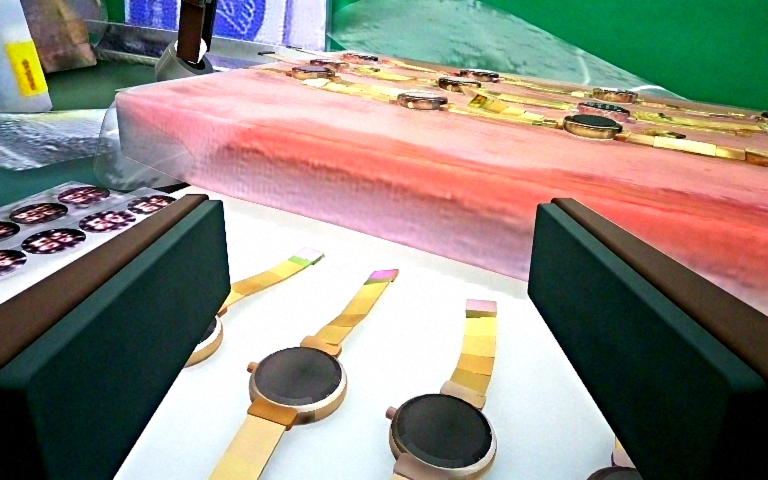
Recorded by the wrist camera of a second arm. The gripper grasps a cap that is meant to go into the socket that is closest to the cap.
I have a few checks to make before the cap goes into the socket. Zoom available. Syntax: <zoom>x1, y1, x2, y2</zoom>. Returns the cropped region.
<zoom>130, 0, 230, 100</zoom>
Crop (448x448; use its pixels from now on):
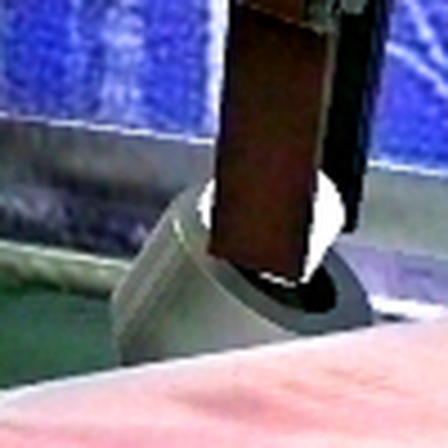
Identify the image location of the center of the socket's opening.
[277, 264]
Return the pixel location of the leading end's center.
[255, 237]
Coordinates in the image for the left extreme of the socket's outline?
[217, 220]
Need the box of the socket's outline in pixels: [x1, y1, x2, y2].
[214, 214, 337, 313]
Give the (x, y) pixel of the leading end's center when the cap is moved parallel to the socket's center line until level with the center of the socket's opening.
[251, 244]
